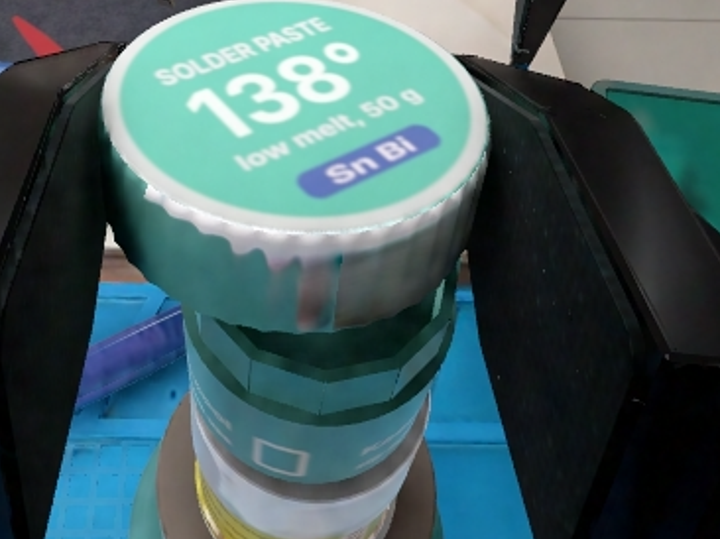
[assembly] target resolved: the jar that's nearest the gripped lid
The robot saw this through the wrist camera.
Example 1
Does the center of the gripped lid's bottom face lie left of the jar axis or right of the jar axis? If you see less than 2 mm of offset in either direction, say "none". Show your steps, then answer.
Leading end at [286, 186], jar at [324, 249]
Gap along the axis ≈ 16.1 mm
Pushed straight on, it lands at [278, 265]
Its miss has a component of 42.7 px left
Scale that way ≈ 8.51 px/mm
Offset = 42.7 / 8.51 = 5.0 mm
Answer: left

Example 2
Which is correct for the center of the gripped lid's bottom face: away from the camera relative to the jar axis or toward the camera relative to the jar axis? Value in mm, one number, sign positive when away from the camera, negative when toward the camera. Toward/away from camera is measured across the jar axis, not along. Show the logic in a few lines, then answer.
Leading end at [286, 186], jar at [324, 249]
Gap along the axis ≈ 16.1 mm
Pushed straight on, it lands at [278, 265]
Its miss has a component of 23.0 px toward the camera
Scale that way ≈ 7.47 px/mm
Offset = 23.0 / 7.47 = 3.1 mm
Answer: -3.1

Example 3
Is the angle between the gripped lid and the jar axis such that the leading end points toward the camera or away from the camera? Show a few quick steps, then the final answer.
If it were straight, the gripped lid would be seen about 35° from end-on
It's seen about 47° from end-on
Its top leans 47 - 35 = 12° away from the camera, so its leading end points toward the camera
Answer: toward
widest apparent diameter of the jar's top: 274 px
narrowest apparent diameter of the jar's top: 235 px
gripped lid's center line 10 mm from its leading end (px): [293, 110]
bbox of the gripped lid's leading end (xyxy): [102, 78, 471, 336]
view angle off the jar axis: 31 degrees
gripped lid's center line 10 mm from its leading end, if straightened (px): [292, 126]
